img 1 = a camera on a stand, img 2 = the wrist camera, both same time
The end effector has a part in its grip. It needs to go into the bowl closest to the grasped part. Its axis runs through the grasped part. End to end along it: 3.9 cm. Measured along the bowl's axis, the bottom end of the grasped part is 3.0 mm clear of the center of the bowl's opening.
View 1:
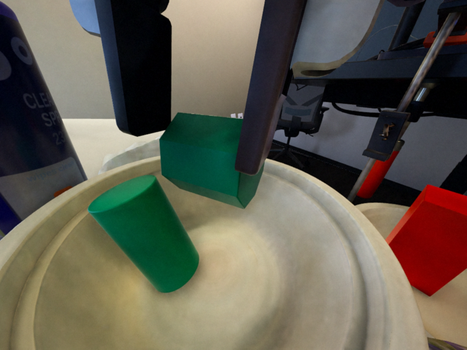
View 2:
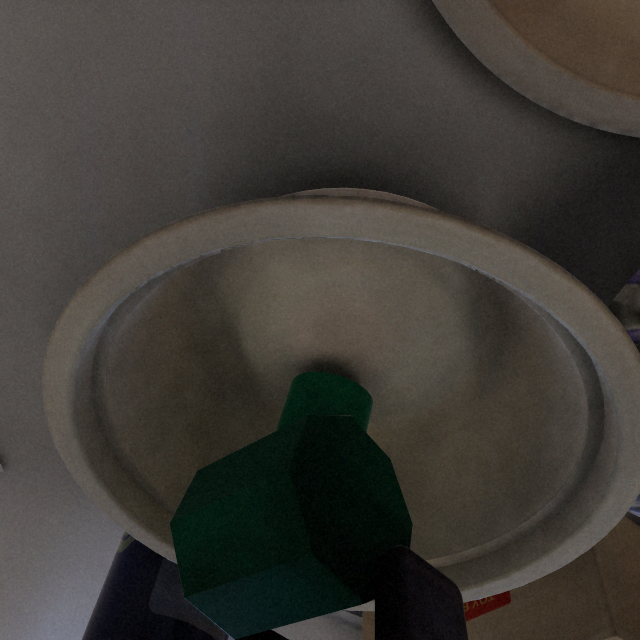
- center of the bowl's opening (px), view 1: (212, 204)
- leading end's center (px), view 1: (217, 192)
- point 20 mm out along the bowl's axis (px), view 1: (212, 169)
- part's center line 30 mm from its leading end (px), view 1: (220, 135)
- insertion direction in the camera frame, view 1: [-0.06, 0.88, 0.48]
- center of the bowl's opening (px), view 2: (334, 465)
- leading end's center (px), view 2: (313, 462)
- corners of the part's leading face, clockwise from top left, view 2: (237, 463), (347, 410), (394, 462), (283, 507)
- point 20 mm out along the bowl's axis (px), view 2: (327, 533)
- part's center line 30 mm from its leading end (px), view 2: (280, 564)
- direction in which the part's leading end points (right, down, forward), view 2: [0.22, -0.53, 0.82]
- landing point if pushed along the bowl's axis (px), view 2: (314, 453)
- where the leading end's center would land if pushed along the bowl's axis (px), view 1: (217, 196)
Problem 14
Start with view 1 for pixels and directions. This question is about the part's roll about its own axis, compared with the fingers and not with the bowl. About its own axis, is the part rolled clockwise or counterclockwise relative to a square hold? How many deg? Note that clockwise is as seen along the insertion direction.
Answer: clockwise, 6°
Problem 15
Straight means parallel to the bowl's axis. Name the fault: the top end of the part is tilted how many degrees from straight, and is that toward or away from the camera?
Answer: 8 degrees away from the camera
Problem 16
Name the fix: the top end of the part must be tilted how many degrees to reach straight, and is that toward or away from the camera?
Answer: 8 degrees toward the camera
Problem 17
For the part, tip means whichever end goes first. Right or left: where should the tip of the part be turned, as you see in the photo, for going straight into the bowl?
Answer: right
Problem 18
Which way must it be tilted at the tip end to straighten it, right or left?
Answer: right
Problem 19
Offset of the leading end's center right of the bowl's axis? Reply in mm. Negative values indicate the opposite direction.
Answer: 2.5
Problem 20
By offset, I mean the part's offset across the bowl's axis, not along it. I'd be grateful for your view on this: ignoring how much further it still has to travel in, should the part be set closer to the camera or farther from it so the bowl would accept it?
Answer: closer
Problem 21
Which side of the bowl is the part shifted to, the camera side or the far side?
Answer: The far side, 6.4 mm.
